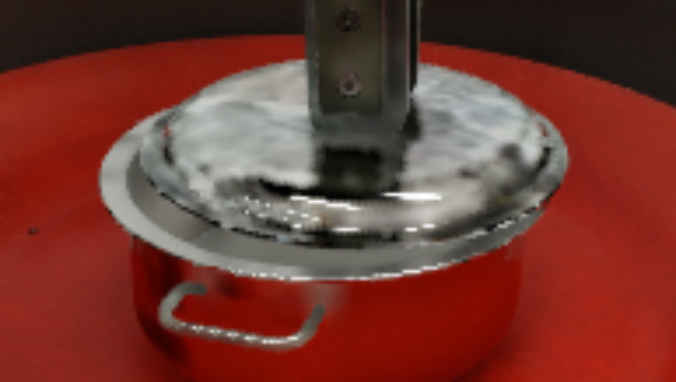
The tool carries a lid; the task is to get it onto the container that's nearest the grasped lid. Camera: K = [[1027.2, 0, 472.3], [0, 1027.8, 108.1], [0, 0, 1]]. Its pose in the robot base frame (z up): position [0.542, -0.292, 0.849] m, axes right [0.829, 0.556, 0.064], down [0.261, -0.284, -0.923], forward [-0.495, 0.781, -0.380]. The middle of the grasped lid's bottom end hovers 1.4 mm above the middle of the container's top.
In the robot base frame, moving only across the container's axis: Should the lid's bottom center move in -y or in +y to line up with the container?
-y
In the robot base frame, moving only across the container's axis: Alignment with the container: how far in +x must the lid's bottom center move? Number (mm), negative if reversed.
-1
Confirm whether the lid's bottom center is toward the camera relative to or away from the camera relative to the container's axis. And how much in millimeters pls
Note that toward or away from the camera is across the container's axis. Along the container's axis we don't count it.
6 mm away
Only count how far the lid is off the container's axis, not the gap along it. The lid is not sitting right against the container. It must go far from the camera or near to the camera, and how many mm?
Near to the camera, by 6 mm.
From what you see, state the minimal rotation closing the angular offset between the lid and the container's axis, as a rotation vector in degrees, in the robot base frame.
[0, 0, 0]
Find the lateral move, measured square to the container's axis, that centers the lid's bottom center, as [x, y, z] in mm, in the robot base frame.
[-0.9, -8.3, 0.0]
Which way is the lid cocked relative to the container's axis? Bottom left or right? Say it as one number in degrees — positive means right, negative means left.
0
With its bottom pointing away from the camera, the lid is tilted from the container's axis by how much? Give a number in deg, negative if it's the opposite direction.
0
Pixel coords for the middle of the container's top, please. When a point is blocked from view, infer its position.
[333, 160]
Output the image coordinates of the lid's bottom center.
[359, 144]
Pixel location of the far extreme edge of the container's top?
[336, 80]
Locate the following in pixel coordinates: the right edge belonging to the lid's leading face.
[564, 147]
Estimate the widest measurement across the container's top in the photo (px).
456
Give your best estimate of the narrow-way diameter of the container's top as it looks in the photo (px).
198
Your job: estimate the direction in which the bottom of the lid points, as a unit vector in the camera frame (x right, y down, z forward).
[-0.06, 0.92, 0.38]
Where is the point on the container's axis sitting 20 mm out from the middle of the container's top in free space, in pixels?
[334, 78]
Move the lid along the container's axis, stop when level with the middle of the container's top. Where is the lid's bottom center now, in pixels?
[359, 150]
